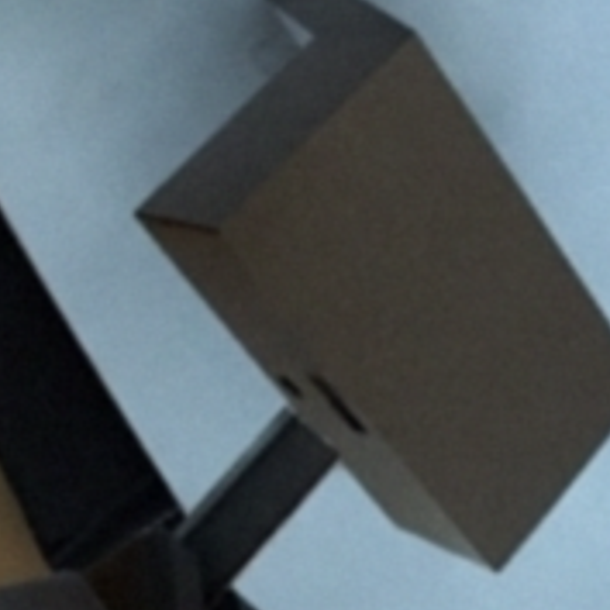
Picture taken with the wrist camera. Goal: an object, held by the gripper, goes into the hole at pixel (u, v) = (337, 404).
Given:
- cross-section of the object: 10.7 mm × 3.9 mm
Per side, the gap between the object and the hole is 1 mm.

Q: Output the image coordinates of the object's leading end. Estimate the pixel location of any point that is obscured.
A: (315, 428)
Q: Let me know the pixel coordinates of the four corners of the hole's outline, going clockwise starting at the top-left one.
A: (301, 370), (323, 378), (372, 437), (350, 428)
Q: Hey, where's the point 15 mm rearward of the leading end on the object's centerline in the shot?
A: (245, 509)
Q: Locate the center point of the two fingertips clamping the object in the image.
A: (150, 608)
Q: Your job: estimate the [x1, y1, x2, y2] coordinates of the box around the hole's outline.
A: [301, 370, 372, 437]
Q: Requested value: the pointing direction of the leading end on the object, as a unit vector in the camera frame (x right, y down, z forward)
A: [0.63, -0.67, 0.39]
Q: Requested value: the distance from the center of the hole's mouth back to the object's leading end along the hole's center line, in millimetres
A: 5.8
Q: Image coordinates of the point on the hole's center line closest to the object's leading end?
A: (310, 433)
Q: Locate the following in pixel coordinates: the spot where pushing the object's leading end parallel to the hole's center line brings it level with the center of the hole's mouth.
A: (343, 398)
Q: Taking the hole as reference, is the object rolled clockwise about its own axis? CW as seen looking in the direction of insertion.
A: No
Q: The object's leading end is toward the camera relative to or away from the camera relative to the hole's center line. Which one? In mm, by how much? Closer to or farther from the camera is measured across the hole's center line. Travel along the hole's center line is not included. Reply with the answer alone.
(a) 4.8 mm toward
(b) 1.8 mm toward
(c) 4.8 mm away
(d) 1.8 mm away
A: a
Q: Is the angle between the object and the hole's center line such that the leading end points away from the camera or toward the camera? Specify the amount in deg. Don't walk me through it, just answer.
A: 0°
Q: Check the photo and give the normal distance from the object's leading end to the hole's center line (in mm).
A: 4.8
